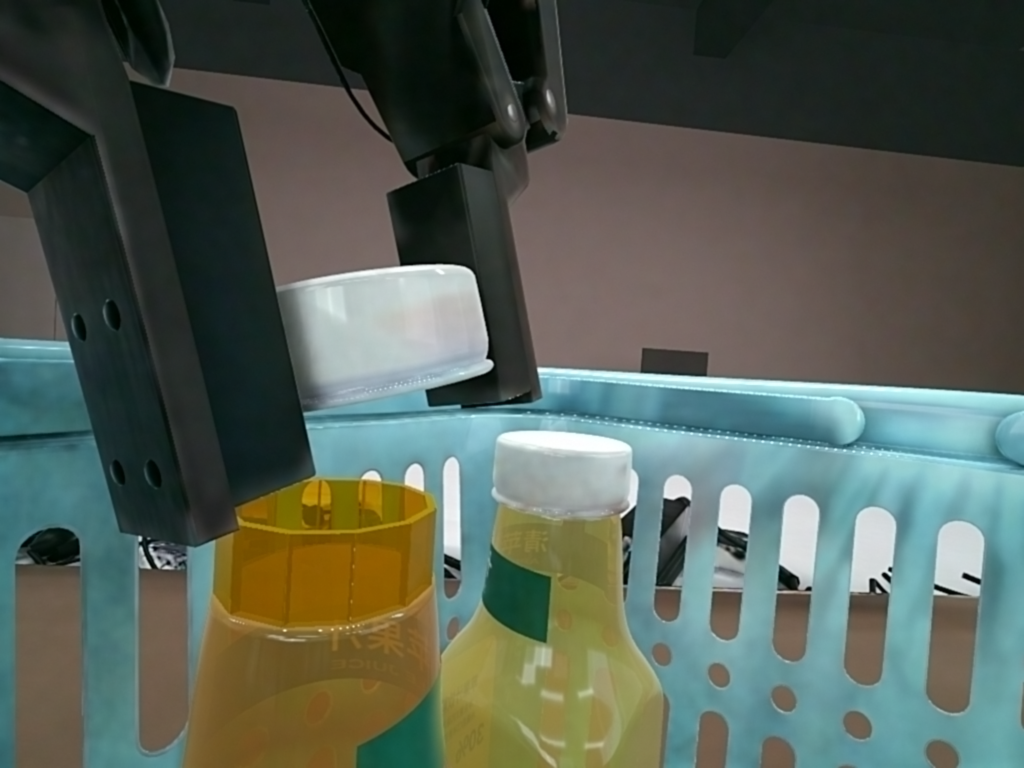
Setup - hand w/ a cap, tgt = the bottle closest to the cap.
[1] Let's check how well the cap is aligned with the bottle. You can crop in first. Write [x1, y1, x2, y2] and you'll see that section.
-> [150, 190, 610, 650]
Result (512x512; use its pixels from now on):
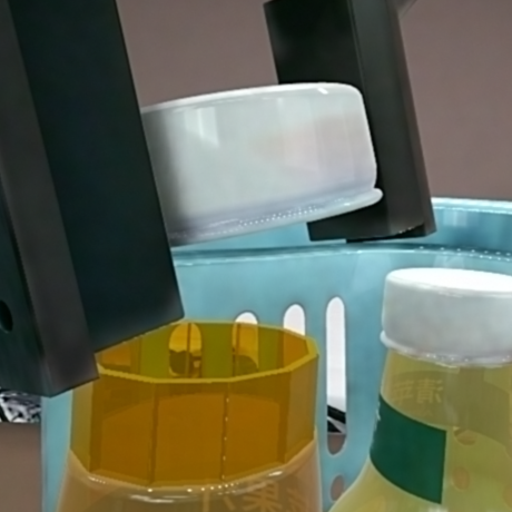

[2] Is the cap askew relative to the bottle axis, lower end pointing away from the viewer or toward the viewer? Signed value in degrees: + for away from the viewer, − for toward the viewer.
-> 0

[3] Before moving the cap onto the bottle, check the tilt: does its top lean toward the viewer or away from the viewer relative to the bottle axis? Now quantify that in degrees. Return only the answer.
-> 0 degrees

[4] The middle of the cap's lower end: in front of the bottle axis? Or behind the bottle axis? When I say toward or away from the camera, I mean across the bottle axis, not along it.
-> Behind

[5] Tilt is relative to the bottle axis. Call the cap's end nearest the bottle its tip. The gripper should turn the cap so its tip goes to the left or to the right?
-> So the tip goes to the left.

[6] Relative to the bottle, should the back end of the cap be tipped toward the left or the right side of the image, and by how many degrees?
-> Toward the right side, 15 degrees
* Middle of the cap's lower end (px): [255, 221]
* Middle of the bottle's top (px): [205, 346]
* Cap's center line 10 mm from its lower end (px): [241, 156]
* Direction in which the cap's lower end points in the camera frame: [0.18, 0.98, 0.11]
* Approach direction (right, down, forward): [-0.07, 1.00, 0.03]
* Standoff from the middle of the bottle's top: 18.4 mm
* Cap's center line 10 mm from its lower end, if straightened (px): [259, 155]
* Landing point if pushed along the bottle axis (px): [248, 342]
